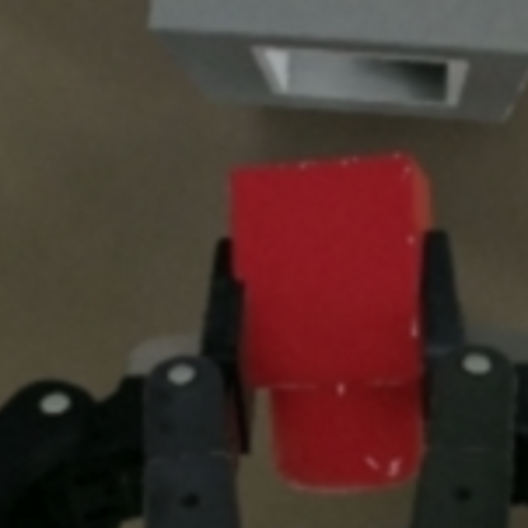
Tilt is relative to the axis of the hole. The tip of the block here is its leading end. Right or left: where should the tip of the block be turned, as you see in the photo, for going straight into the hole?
right

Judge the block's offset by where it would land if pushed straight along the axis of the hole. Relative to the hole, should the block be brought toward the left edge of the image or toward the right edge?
It should be brought toward the right edge.

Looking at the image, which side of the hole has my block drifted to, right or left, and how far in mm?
Left, 4 mm
